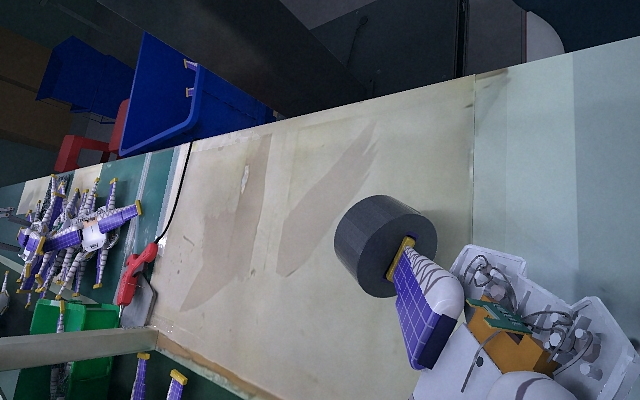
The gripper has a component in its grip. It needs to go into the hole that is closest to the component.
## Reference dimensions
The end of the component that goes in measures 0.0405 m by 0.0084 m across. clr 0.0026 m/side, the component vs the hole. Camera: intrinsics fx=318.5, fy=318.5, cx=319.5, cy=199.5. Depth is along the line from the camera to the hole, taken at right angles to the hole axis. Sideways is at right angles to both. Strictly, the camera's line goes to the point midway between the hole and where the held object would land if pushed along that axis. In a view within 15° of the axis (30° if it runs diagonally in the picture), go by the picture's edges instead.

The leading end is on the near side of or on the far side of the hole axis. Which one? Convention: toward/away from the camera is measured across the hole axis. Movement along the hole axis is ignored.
near side

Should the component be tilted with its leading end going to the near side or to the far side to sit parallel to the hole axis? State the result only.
near side
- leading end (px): [399, 257]
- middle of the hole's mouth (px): [399, 258]
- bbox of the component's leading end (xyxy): [385, 235, 413, 279]
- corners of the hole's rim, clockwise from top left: [406, 234], [417, 237], [392, 281], [381, 278]
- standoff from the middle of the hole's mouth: 0.0026 m
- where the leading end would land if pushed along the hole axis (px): [397, 256]
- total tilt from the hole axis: 31°
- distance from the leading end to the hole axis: 0.0035 m
